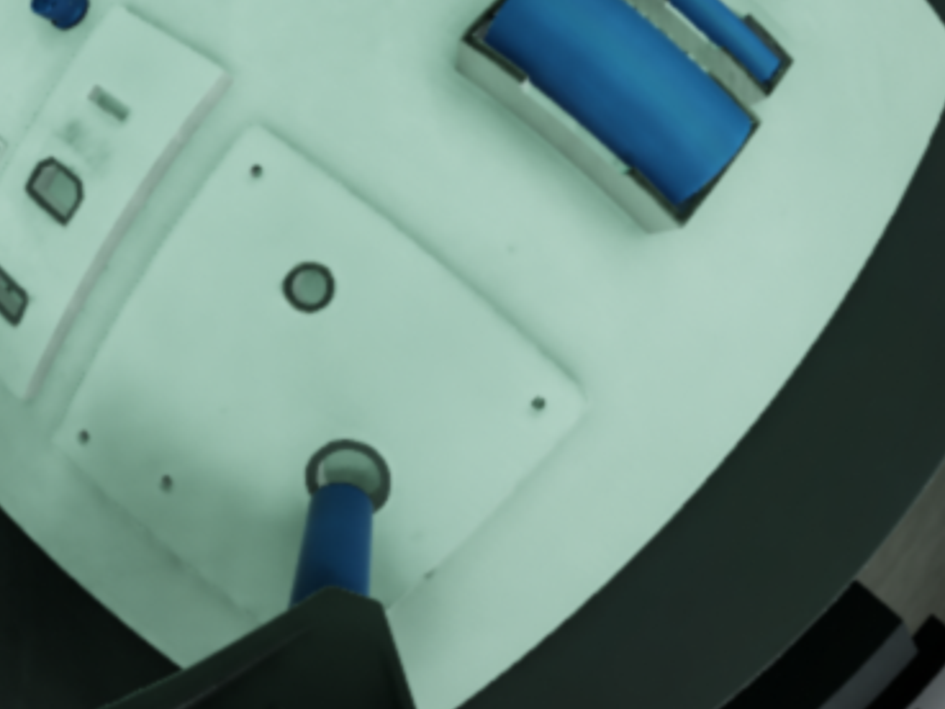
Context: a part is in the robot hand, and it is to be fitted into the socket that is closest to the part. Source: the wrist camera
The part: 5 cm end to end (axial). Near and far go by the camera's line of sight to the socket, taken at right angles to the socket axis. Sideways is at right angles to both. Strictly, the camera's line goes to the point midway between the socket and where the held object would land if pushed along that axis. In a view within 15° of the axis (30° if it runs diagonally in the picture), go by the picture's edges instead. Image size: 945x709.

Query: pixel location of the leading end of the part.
(341,507)
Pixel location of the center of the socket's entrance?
(348,480)
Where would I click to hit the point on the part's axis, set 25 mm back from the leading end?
(332,579)
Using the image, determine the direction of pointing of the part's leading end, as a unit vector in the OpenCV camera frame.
[0.02, -0.46, 0.89]
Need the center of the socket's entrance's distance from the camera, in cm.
13.9 cm
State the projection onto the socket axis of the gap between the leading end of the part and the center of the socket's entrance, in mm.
8 mm
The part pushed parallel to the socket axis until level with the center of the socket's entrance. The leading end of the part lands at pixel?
(345,494)
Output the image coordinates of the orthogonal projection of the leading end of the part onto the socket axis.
(343,492)
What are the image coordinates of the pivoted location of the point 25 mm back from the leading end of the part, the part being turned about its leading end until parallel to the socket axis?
(321,555)
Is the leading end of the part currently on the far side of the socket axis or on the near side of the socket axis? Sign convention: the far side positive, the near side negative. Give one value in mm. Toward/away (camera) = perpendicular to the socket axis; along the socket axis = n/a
4
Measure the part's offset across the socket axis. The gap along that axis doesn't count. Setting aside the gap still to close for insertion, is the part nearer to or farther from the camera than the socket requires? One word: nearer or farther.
farther
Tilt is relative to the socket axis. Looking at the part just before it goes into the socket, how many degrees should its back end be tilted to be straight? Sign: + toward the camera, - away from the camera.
+12°
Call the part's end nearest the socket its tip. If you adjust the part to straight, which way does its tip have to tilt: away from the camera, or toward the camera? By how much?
Away from the camera, 12 degrees
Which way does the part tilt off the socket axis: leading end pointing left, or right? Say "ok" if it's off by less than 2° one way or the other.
Left
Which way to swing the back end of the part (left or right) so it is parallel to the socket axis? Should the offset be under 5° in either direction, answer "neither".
Left
